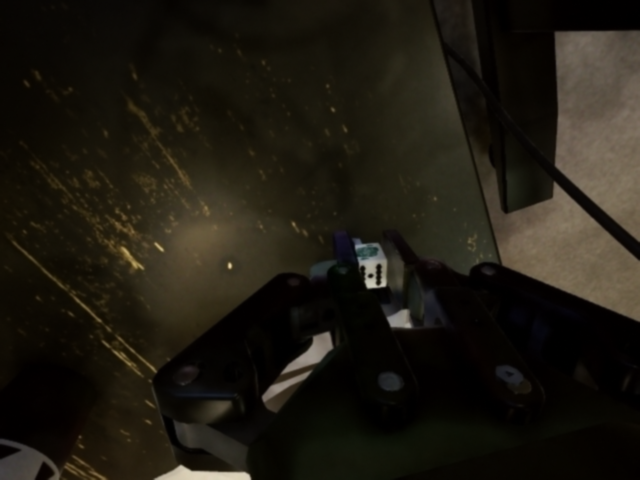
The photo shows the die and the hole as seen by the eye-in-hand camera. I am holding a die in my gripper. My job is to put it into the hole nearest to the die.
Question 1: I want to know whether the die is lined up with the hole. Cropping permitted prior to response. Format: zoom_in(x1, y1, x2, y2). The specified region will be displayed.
zoom_in(320, 230, 420, 330)
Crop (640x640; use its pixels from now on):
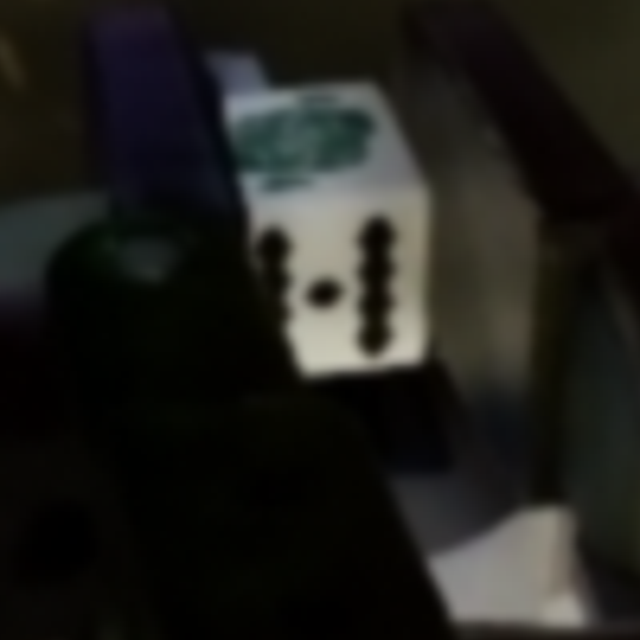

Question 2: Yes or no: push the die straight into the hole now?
No. Turn the die 3.8° clockwise, as seen from its back end. Then push it straight in.

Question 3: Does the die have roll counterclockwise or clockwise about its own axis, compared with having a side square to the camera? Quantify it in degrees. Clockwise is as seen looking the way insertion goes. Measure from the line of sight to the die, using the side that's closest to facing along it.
counterclockwise, 13.7°

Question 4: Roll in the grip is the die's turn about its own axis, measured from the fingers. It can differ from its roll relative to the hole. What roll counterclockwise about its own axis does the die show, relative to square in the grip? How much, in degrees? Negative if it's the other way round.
+2.7

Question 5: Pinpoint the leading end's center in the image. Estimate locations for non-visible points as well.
(299, 315)

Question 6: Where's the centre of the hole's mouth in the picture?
(299, 393)

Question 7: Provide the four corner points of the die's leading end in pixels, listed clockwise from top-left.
(178, 264), (374, 244), (429, 369), (217, 392)

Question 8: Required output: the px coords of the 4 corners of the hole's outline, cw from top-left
(178, 332), (387, 322), (430, 460), (204, 471)

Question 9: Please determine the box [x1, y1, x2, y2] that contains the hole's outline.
[178, 322, 430, 471]

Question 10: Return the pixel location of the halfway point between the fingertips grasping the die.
(288, 120)

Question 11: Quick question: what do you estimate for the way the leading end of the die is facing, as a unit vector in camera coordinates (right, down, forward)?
[0.05, 0.86, 0.51]

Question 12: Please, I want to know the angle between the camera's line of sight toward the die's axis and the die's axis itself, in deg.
52.7°

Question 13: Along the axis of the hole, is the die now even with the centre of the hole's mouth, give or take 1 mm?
no

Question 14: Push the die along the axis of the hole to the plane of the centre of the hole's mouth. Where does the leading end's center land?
(295, 392)

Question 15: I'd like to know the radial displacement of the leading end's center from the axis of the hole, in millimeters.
0.4 mm

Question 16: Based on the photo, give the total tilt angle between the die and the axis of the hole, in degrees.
1.4°
